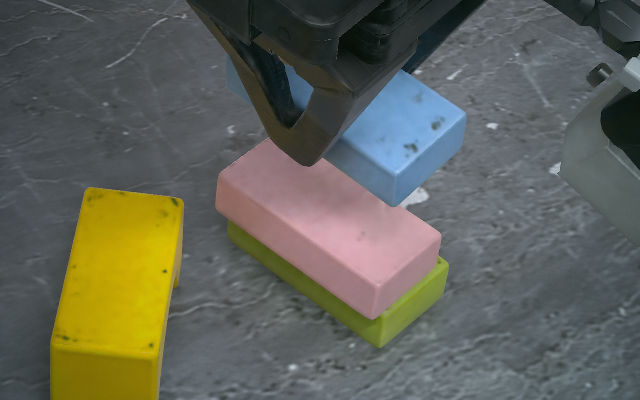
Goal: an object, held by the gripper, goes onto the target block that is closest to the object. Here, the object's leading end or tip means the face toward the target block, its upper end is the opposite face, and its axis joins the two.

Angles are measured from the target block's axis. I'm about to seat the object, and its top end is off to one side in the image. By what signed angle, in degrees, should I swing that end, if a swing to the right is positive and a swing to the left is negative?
3°

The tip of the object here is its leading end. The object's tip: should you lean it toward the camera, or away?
toward

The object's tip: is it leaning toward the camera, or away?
away

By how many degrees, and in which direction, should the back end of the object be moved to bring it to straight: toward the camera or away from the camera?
8°, away from the camera
